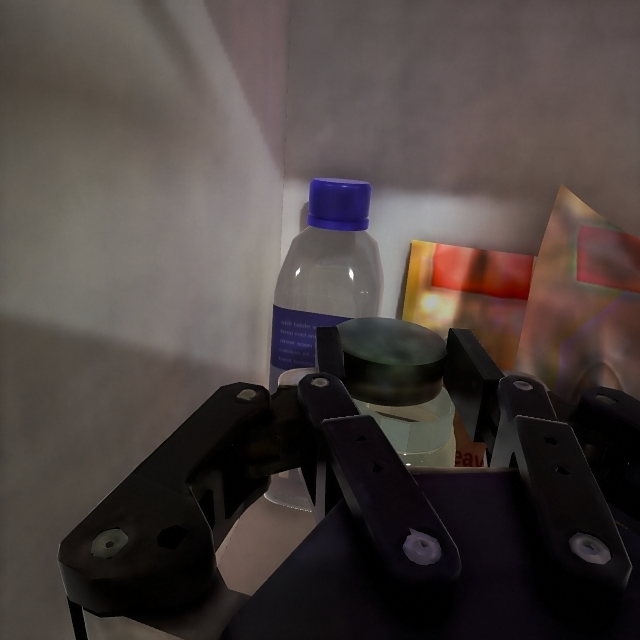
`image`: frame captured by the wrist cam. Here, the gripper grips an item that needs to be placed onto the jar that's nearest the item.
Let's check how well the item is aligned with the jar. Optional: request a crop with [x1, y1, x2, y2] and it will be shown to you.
[240, 230, 520, 510]
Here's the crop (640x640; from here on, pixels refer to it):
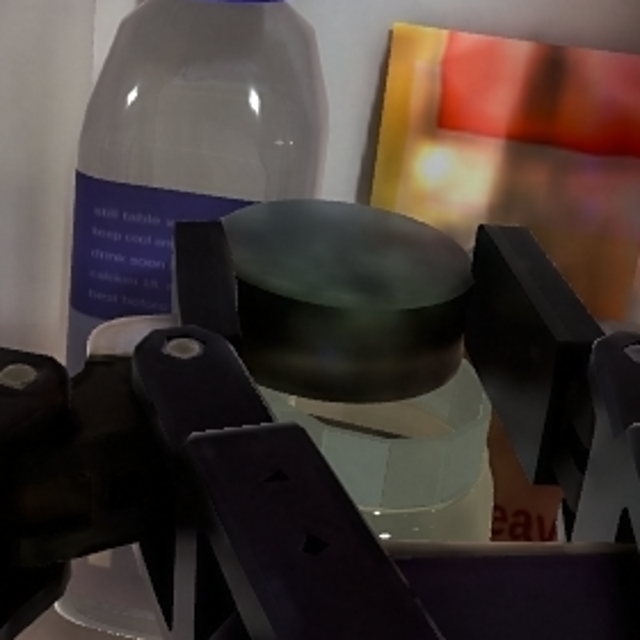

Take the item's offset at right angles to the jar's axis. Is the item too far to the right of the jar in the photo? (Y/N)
N

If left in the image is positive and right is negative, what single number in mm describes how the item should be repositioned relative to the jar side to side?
-9 mm

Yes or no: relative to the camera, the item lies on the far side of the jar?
Yes

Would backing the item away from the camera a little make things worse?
Yes

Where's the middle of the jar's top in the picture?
(373,378)

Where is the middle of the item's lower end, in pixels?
(326,334)

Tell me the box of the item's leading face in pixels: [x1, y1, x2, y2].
[194, 278, 462, 404]

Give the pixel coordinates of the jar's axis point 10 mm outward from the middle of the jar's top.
(381,324)

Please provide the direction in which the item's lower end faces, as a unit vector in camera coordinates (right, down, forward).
[-0.08, 0.94, 0.34]

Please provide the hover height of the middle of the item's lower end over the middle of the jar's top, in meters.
0.006

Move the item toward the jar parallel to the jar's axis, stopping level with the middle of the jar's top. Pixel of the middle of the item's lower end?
(322,366)
